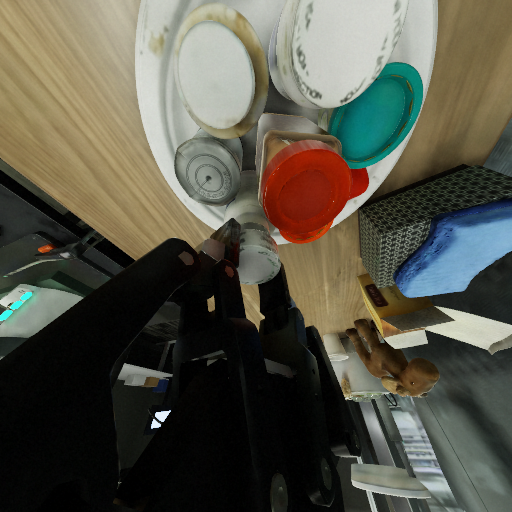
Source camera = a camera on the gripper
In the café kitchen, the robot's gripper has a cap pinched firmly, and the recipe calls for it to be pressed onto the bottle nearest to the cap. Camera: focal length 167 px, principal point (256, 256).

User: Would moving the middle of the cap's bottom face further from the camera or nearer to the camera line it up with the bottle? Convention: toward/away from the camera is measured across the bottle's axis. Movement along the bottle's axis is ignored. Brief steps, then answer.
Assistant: Leading end at (250, 249), bottle at (250, 239)
Gap along the axis ≈ 14.4 mm
Pushed straight on, it lands at (250, 236)
Its miss has a component of 2.8 px nearer to the camera
Scale that way ≈ 1.0 px/mm
Offset = 2.8 / 1.0 = 2.8 mm
Answer: Further
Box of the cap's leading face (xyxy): [223, 227, 277, 266]
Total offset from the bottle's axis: 2.8 mm
